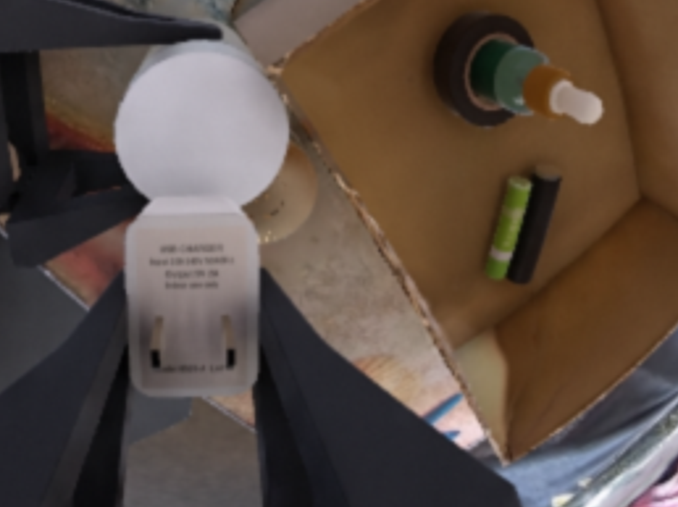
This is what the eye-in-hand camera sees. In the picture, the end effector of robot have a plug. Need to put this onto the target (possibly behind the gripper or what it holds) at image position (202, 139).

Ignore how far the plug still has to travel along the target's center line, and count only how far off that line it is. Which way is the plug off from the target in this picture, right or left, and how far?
Left, 3 mm
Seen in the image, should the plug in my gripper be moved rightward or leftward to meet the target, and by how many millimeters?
Rightward, 3 mm
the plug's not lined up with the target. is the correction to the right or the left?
to the right
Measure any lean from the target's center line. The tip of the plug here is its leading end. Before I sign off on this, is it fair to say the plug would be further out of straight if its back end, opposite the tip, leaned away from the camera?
No
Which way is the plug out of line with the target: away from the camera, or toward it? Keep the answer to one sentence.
It is out of line away from the camera.
